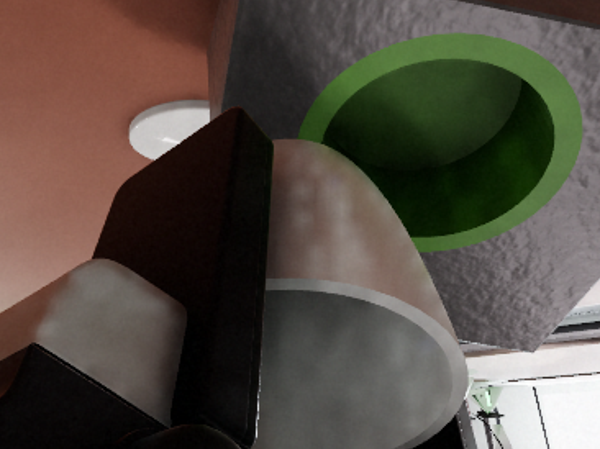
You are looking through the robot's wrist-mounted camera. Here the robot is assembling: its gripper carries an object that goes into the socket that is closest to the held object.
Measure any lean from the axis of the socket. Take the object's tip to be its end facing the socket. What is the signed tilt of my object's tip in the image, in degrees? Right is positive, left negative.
-2.4°

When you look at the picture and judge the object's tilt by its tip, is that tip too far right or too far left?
The tip is too far left.

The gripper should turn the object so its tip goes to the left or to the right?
So the tip goes to the right.

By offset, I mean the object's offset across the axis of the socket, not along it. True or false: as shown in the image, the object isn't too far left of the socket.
False

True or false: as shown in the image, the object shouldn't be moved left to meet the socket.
True

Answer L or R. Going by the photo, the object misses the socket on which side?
L
